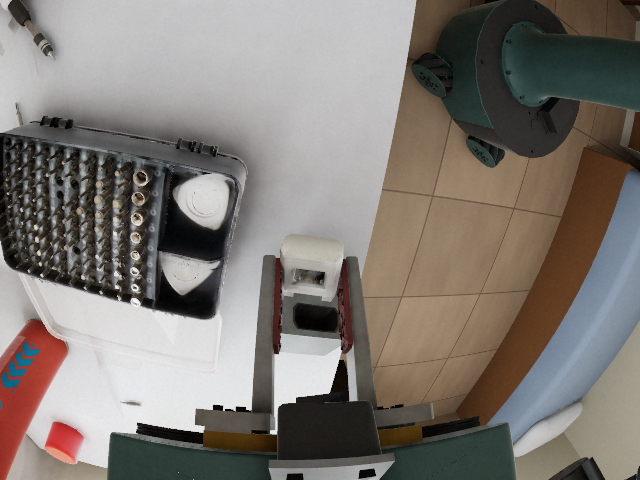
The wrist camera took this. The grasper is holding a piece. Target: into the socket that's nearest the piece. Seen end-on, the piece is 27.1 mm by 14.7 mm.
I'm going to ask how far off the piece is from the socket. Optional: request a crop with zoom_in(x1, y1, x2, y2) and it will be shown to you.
zoom_in(190, 160, 410, 380)
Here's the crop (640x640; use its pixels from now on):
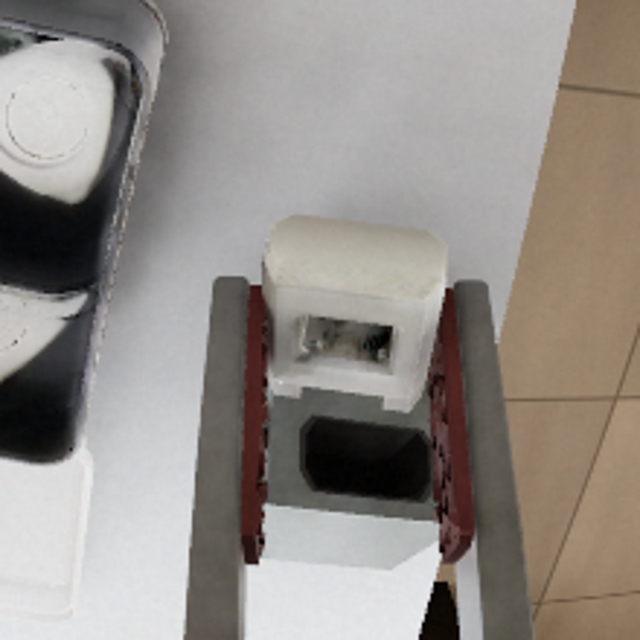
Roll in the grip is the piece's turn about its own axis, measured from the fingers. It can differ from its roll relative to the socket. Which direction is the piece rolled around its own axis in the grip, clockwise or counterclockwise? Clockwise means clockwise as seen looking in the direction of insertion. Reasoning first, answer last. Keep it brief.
Across its leading end, its midline runs from [270, 370] to [419, 390]
Square in the fingers, that would run from [269, 380] to [419, 380]
So it's rolled about 9° clockwise
Final answer: Clockwise
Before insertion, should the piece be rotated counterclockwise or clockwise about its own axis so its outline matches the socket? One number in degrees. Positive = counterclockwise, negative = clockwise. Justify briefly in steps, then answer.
Across its leading end, its midline runs from [270, 370] to [419, 390]
Matched to the socket, that would run from [269, 379] to [419, 381]
So it's rolled about 8° clockwise
Final answer: +8
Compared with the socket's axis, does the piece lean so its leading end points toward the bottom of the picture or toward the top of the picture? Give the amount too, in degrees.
8° down
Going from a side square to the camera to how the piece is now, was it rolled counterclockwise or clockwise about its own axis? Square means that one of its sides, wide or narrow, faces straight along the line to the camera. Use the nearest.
Clockwise
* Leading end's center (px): [344, 380]
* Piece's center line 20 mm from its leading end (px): [350, 310]
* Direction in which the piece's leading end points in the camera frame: [-0.07, 0.68, 0.73]
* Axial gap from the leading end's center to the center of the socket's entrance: 37.5 mm
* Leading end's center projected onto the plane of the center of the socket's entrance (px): [288, 451]
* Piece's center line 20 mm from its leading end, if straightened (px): [385, 329]
